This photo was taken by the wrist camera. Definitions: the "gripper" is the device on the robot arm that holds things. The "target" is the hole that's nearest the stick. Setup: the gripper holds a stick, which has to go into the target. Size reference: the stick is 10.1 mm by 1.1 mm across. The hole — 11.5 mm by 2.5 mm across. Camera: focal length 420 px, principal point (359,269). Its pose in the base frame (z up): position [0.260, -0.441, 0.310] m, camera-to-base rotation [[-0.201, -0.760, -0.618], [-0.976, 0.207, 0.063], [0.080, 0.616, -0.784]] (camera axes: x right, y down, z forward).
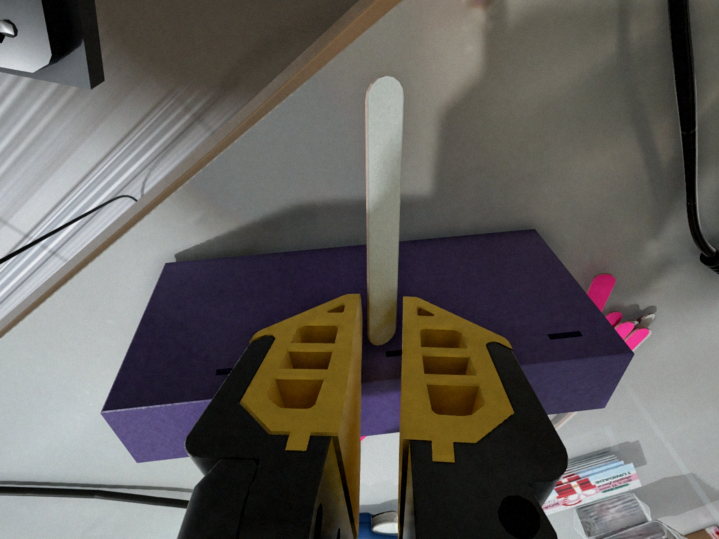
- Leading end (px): (381,343)
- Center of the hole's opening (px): (403,352)
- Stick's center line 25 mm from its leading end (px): (382,279)
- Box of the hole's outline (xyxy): [385, 347, 420, 357]
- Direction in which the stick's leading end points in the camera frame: [0.02, 0.86, 0.51]
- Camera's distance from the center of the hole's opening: 14.5 cm
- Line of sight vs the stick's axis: 49.5°
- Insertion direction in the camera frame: [0.04, 0.78, 0.62]
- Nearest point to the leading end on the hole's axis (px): (403,344)
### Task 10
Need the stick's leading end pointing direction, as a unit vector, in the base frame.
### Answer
[-0.97, 0.19, 0.13]
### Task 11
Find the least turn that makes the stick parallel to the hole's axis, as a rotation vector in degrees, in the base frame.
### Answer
[-1, -8, 2]
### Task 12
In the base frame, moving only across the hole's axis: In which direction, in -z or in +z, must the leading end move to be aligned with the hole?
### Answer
+z
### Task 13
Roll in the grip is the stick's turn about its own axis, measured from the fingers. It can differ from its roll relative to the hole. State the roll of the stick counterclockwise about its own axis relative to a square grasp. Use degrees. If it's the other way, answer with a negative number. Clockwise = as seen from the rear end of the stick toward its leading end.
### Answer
+32.1
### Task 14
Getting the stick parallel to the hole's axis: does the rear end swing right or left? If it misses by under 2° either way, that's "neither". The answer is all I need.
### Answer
neither
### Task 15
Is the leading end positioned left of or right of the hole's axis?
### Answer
Left
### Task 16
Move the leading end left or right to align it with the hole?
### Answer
Right
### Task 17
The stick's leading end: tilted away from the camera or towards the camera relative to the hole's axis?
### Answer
Towards
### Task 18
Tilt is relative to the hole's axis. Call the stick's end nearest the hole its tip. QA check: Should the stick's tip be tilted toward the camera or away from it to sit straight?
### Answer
The tip should be tilted 7.9° away from the camera.
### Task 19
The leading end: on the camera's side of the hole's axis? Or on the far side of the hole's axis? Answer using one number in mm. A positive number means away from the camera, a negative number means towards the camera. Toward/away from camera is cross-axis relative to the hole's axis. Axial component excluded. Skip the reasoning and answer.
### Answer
+0.2
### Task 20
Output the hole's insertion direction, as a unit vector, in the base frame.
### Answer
[-0.99, 0.16, 0.00]
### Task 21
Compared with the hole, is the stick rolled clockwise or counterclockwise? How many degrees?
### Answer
22.0° counterclockwise
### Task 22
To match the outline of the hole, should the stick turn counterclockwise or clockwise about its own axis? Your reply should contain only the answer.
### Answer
Clockwise
